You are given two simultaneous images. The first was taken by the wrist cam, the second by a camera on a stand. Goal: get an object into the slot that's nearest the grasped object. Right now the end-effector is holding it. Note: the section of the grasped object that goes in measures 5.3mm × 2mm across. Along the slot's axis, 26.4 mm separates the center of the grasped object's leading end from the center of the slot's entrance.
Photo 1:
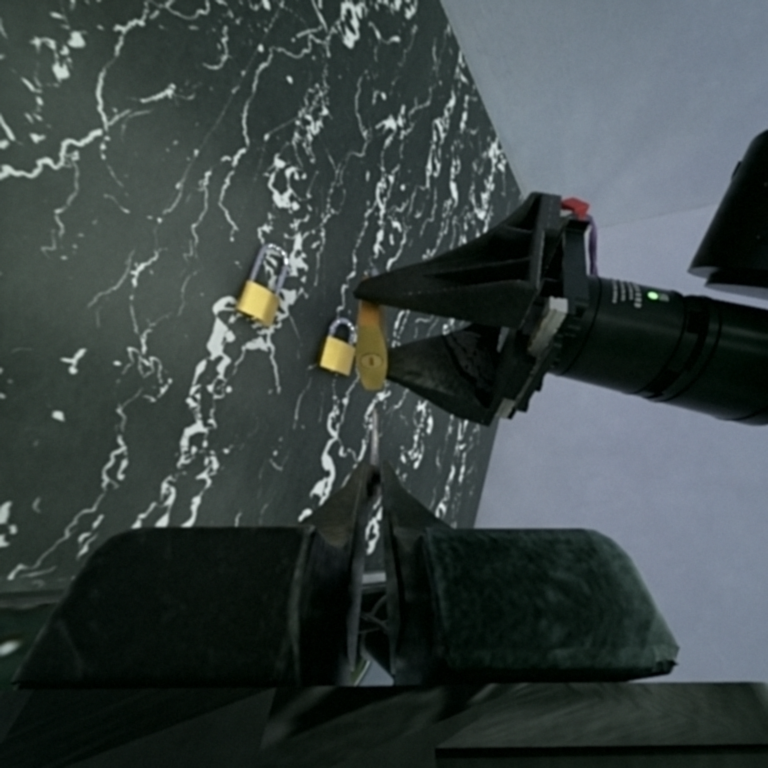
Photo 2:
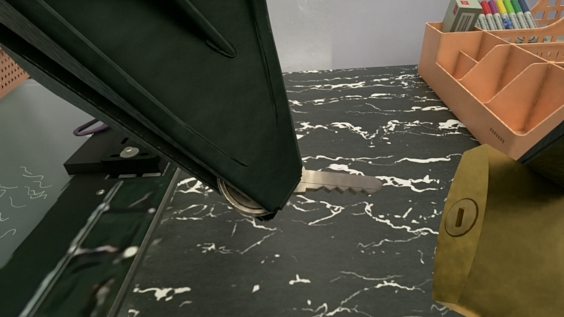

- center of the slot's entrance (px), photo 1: [371, 361]
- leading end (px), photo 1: [375, 409]
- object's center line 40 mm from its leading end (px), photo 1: [373, 500]
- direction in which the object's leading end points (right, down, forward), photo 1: [0.01, -0.96, 0.28]
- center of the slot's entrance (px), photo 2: [459, 217]
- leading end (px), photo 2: [380, 185]
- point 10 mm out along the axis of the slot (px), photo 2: [430, 201]
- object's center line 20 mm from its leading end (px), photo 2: [307, 178]
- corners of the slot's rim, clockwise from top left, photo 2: [458, 207], [465, 206], [461, 226], [454, 227]
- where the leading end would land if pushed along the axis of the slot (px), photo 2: [464, 228]
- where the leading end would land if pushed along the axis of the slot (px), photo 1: [376, 366]
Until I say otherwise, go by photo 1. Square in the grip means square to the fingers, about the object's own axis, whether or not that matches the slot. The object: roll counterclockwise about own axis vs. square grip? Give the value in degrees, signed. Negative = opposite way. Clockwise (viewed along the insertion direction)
15
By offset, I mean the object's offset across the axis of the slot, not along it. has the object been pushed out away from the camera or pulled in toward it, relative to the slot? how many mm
pushed out away from the camera, 3.4 mm
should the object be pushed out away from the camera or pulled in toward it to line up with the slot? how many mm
pulled in toward the camera, 3.4 mm
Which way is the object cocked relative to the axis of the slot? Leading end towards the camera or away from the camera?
towards
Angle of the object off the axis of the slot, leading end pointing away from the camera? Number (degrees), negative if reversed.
-22
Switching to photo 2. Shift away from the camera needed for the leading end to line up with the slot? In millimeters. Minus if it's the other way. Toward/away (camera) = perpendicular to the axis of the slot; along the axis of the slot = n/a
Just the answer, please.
3.8
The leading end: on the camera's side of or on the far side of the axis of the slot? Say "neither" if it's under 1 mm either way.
camera's side
